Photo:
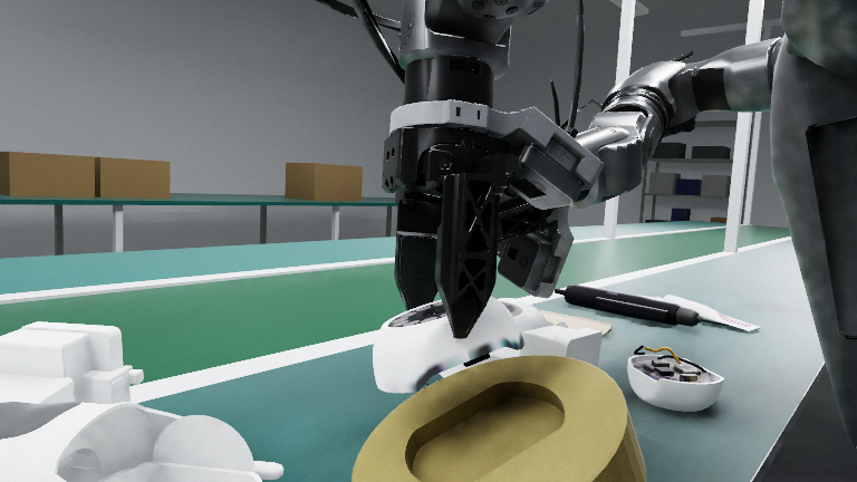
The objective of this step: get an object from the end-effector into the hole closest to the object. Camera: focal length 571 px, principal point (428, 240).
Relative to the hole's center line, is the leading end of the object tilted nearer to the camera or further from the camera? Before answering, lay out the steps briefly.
If it were straight, the object would be seen about 65° from end-on
It's seen about 75° from end-on
Its tail end leans 75 - 65 = 10° further from the camera, so its leading end points nearer to the camera
Answer: nearer
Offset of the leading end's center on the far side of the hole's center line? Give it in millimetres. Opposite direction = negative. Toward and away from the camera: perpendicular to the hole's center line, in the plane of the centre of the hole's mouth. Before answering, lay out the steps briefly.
Leading end at (450, 362), hole at (482, 428)
Gap along the axis ≈ 27.1 mm
Pushed straight in, it lands at (466, 405)
Its miss has a component of 28.0 px further from the camera
Scale that way ≈ 1.01 px/mm
Offset = 28.0 / 1.01 = 27.7 mm
Answer: +27.7
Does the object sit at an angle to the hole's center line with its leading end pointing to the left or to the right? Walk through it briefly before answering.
Leading end at (450, 362)
20 mm back along its center line: (440, 327)
If it were straight, that would be at (437, 329)
The difference has a component of 2.8 px to the right
At about 1.88 px/mm, that's 2.8 / 1.88 = 1.5 mm
Its tail end leans asin(1.5 / 20) = 4° that way, so its leading end points to the left
Answer: left
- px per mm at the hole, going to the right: 2.0
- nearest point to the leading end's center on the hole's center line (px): (465, 382)
